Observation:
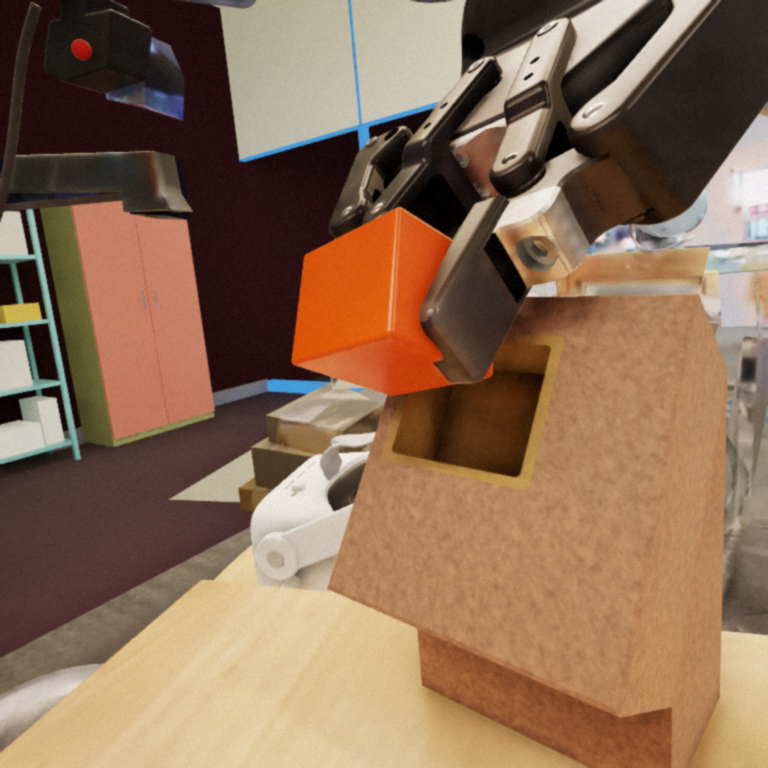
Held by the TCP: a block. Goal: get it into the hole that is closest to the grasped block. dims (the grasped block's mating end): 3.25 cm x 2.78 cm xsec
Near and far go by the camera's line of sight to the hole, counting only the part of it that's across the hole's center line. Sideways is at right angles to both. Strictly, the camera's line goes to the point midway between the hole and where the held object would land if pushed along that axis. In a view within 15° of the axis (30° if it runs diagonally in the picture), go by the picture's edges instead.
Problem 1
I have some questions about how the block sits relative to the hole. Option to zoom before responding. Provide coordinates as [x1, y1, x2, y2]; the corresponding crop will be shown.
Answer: [220, 200, 590, 570]
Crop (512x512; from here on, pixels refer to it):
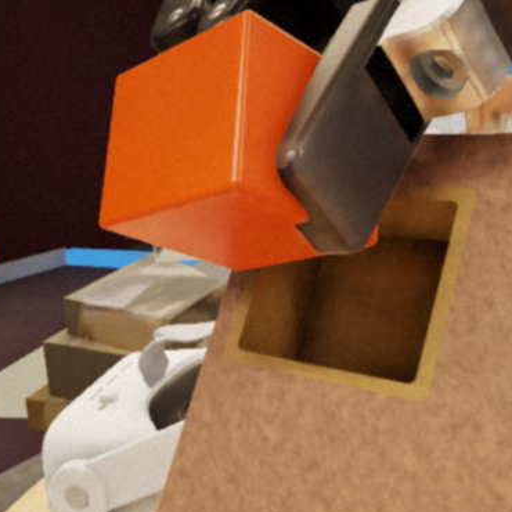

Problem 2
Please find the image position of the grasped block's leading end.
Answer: (307, 187)

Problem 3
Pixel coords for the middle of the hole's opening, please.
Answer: (341, 279)

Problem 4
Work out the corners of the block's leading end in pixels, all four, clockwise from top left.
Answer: (247, 138), (383, 91), (380, 246), (238, 273)

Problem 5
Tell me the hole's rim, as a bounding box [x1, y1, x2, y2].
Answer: [236, 194, 459, 385]

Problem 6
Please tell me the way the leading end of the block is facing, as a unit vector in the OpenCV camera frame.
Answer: [0.72, 0.24, 0.65]

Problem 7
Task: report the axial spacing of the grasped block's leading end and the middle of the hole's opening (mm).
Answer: 10.3

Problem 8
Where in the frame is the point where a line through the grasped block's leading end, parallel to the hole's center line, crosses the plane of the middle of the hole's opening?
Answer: (334, 210)

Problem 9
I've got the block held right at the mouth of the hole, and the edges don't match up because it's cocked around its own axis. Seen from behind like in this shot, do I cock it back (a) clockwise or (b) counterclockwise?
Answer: a

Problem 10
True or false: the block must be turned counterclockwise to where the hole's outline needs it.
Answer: False

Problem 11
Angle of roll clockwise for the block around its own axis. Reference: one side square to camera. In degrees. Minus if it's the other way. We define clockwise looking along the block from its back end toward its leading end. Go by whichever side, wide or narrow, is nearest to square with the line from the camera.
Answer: -30

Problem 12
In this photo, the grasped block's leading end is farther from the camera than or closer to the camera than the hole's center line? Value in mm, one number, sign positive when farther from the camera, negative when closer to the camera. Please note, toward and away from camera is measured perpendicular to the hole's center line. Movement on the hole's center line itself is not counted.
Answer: 11.1

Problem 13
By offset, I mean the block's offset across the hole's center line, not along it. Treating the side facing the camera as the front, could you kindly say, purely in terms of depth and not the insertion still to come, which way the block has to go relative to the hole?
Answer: Toward the front

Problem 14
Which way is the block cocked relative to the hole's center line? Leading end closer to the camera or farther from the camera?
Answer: Closer

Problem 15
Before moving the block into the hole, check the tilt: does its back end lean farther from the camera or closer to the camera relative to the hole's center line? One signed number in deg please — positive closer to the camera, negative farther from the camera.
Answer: -4

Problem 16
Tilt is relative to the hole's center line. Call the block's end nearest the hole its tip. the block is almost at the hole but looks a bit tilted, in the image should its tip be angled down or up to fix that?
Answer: its tip should be angled down.

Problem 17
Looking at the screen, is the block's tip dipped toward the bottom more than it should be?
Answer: No

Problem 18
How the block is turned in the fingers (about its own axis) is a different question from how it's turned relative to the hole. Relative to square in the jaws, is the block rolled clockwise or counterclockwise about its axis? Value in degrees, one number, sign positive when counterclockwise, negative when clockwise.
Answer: 8
